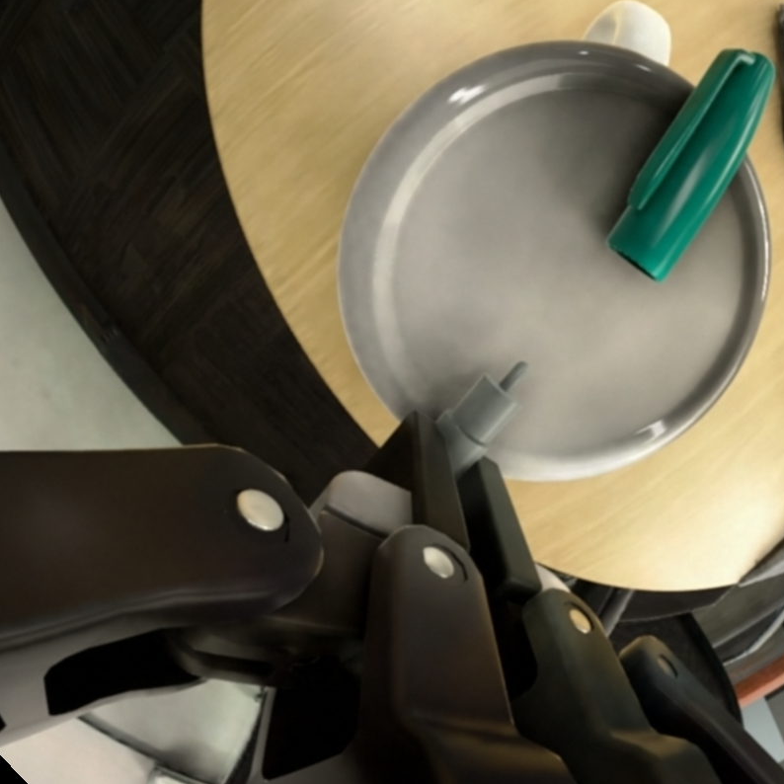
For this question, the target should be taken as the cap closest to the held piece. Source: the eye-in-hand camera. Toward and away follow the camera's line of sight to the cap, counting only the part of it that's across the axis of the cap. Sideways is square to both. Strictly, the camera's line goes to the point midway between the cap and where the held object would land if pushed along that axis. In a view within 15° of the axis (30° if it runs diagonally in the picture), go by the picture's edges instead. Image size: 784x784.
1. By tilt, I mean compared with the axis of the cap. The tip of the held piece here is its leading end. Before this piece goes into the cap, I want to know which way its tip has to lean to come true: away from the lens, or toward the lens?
Toward the lens
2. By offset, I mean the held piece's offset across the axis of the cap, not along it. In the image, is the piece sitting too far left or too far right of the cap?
Left
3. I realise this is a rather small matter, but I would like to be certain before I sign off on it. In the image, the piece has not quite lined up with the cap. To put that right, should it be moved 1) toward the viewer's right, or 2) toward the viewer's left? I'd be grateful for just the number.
1
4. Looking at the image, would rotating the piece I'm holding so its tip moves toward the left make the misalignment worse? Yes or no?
No
